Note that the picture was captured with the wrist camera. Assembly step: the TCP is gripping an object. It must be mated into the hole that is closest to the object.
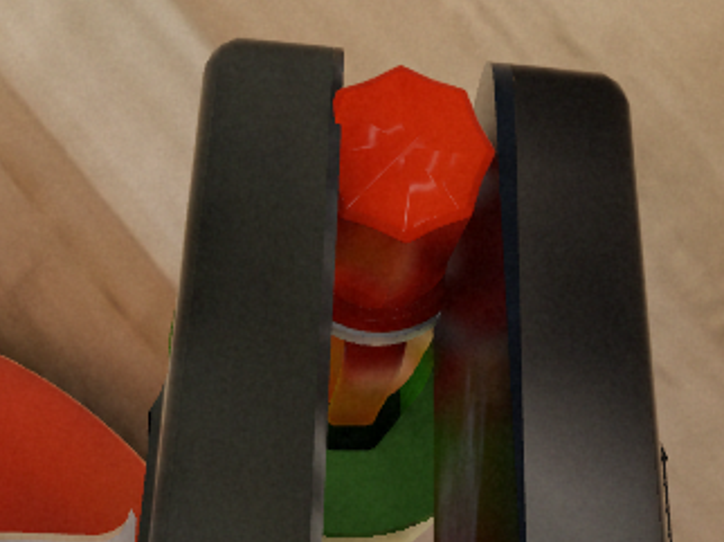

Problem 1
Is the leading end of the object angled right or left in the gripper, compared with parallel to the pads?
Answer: Right

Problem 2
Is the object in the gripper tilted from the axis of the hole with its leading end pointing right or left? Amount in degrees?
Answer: 1° right

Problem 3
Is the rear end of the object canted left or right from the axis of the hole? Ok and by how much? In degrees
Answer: 1° left

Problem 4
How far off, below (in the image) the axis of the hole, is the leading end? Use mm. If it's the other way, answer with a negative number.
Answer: -0.2

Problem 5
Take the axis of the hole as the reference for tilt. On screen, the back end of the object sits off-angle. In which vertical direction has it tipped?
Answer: Down

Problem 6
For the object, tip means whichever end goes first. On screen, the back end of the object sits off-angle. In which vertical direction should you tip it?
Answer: Up
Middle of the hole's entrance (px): (348, 350)
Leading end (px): (349, 341)
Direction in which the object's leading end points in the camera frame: [-0.04, 0.33, 0.94]

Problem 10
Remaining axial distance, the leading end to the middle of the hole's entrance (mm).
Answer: Can't tell exactly when looking along the axis: about 0 to 13 mm. A side view would help.
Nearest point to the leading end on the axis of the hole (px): (350, 343)
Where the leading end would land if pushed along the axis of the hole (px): (347, 348)
